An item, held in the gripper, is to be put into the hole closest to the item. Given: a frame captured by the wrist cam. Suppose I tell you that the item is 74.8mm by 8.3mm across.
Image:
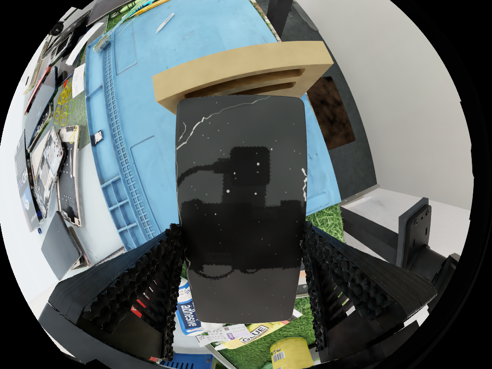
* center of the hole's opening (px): (245, 81)
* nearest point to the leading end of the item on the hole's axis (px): (250, 95)
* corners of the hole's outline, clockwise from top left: (180, 95), (306, 68), (300, 76), (186, 102)
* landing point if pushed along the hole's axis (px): (235, 81)
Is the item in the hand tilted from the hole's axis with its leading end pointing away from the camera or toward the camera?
away
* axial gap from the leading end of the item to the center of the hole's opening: 10.4 mm
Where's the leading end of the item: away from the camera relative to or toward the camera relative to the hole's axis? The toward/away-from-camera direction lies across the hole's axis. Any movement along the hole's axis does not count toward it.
toward
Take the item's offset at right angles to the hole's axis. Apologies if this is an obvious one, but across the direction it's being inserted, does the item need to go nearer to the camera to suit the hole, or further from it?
further
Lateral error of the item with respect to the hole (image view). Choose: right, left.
Left
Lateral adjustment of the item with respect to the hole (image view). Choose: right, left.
Right
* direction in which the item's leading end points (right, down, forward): [-0.01, -1.00, -0.10]
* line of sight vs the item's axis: 66°
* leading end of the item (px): (240, 96)
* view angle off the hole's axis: 64°
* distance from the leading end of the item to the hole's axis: 6.4 mm
